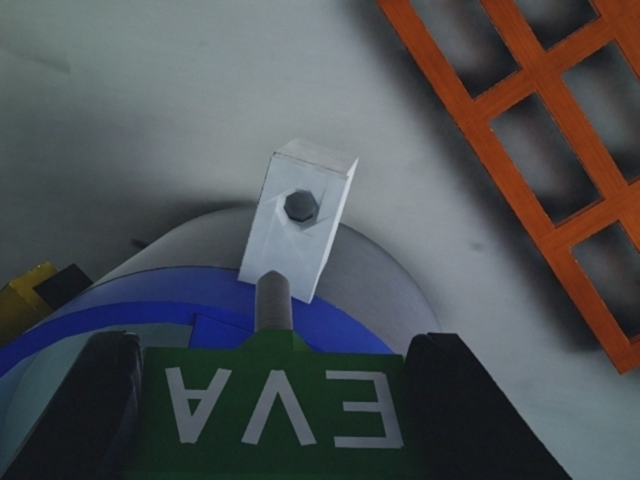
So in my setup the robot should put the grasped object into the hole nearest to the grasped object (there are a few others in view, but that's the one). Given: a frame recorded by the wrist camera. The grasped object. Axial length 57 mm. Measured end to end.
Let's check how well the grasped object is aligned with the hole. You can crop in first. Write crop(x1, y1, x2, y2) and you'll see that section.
crop(160, 130, 440, 410)
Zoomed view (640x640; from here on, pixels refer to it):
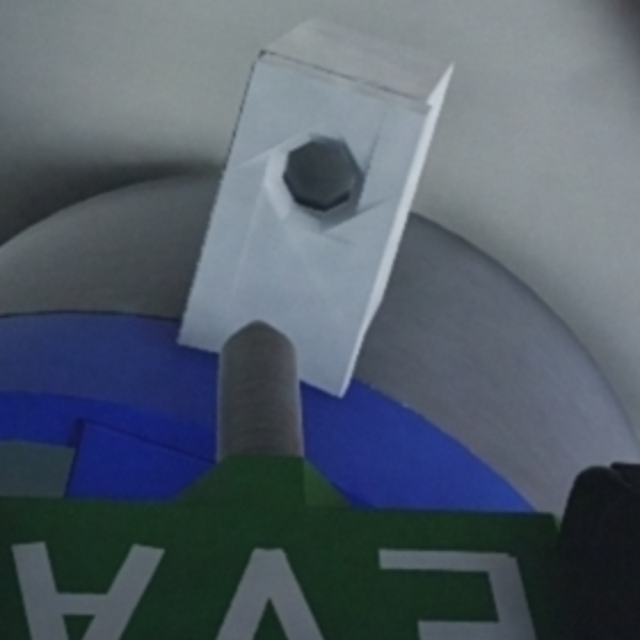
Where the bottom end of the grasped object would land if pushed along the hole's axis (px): (329, 227)
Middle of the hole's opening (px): (312, 183)
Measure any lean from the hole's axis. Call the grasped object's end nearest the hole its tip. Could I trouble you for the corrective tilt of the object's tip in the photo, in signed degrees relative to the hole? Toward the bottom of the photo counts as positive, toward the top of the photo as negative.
+10°
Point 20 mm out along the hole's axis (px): (273, 230)
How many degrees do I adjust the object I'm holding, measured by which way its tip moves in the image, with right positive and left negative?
12°
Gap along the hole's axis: 35.2 mm
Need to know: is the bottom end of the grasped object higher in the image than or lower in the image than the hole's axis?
Lower
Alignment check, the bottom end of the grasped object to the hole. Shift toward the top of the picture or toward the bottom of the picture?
Up
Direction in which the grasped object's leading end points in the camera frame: [-0.07, -0.42, 0.91]
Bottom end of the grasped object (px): (257, 330)
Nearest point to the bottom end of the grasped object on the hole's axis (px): (235, 275)
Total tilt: 16°
